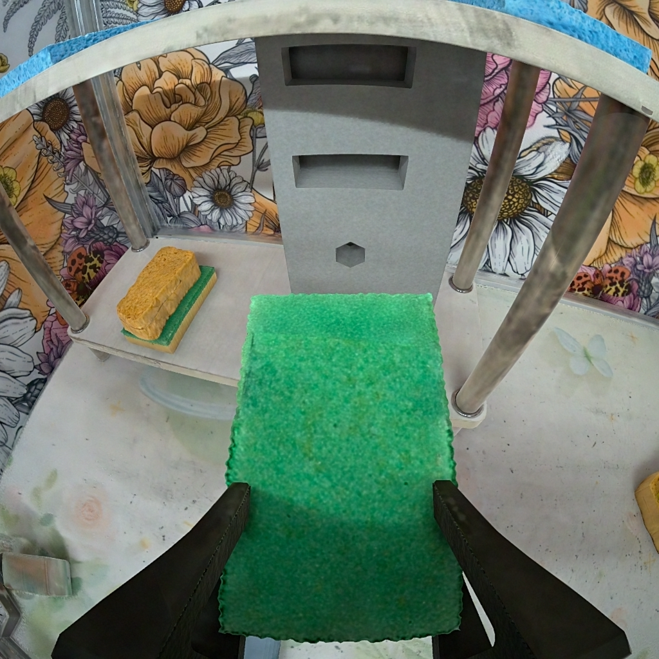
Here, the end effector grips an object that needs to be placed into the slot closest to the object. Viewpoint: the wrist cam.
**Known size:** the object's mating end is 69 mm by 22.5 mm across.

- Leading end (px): (341, 308)
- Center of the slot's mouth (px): (350, 172)
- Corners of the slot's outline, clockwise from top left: (291, 155), (408, 155), (405, 190), (295, 190)
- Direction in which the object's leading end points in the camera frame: [0.02, -0.85, 0.53]
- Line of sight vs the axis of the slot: 25 degrees
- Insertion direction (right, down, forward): [0.04, -0.78, 0.62]
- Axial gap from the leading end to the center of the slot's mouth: 108.3 mm
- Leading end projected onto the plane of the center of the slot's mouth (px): (343, 183)

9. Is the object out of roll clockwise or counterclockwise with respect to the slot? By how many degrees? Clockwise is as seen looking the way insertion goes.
0 degrees

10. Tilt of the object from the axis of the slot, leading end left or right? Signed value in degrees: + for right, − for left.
-1

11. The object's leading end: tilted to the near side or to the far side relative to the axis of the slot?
Near side

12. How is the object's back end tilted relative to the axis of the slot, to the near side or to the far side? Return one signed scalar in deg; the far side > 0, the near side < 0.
6

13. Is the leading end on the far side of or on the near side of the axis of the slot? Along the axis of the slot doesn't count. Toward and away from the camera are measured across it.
Far side

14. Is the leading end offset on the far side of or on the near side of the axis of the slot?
Far side
